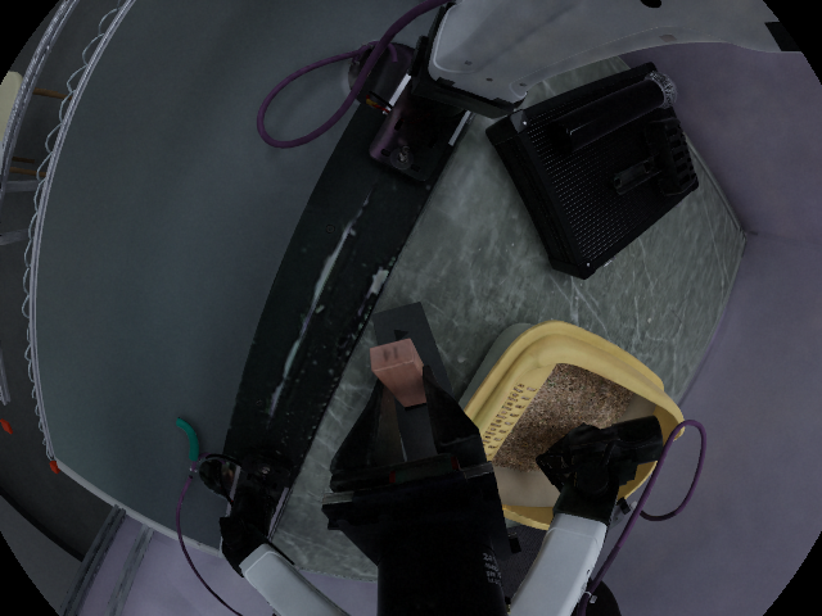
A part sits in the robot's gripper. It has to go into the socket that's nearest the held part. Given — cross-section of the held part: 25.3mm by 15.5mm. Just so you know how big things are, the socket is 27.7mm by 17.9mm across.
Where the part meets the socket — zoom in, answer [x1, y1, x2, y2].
[350, 330, 490, 470]
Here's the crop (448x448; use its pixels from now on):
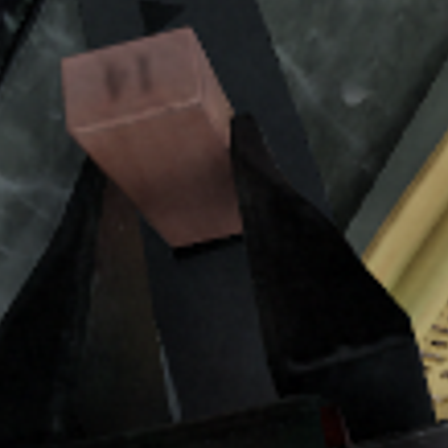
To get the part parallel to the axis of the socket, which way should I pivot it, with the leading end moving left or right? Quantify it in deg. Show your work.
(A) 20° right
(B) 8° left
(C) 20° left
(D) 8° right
Leading end at (216, 208)
50 mm back along its center line: (164, 132)
If it were straight, that would be at (195, 108)
The difference has a component of 34.6 px left
At about 5.06 px/mm, that's 34.6 / 5.06 = 6.8 mm
Its back end leans asin(6.8 / 50) = 8° that way, so its leading end points right
Answer: B
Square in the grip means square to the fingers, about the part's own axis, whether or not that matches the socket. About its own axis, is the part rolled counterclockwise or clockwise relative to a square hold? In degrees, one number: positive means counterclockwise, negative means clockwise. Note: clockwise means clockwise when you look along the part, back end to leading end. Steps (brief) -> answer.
Across its leading end, its midline runs from (166, 219) to (268, 196)
Square in the fingers, that would run from (166, 221) to (267, 194)
So it's rolled about 2° clockwise
Answer: -2
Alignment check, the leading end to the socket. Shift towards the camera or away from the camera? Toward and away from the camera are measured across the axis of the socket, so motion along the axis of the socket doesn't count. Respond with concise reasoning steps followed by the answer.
Leading end at (216, 208), socket at (216, 216)
Gap along the axis ≈ 13.1 mm
Pushed straight in, it lands at (221, 228)
Its miss has a component of 13.5 px towards the camera
Scale that way ≈ 3.61 px/mm
Offset = 13.5 / 3.61 = 3.7 mm
Answer: Away
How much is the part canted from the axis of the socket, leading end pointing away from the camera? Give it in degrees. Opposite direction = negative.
4
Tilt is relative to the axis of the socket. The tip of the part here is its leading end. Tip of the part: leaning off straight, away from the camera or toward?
Away
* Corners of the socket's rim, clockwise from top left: (155, 199), (259, 171), (279, 232), (171, 262)
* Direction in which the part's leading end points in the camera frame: [0.22, 0.54, 0.81]
